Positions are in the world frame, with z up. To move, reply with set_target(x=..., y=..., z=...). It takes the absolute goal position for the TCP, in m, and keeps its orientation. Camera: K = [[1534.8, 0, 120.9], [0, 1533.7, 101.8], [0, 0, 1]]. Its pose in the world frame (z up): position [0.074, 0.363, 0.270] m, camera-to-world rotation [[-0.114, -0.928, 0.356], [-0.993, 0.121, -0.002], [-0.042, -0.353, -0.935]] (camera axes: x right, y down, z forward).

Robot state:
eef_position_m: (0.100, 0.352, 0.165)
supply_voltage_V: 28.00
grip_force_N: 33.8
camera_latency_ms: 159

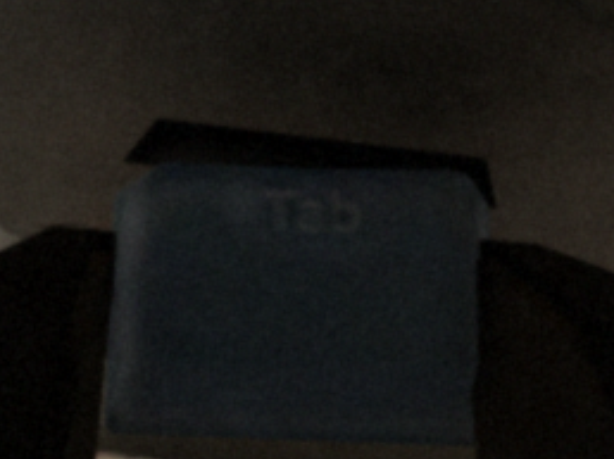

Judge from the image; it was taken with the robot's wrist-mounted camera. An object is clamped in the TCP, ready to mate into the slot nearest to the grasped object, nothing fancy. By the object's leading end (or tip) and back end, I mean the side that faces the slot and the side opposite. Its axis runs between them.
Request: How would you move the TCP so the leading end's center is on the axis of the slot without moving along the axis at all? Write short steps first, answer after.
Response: Now at (0.100, 0.352, 0.165)
Move by (0.000, -0.001, -0.006)
x: 0.100 + 0.000 = 0.100
y: 0.352 - 0.001 = 0.351
z: 0.165 - 0.006 = 0.159
Answer: set_target(x=0.100, y=0.351, z=0.159)
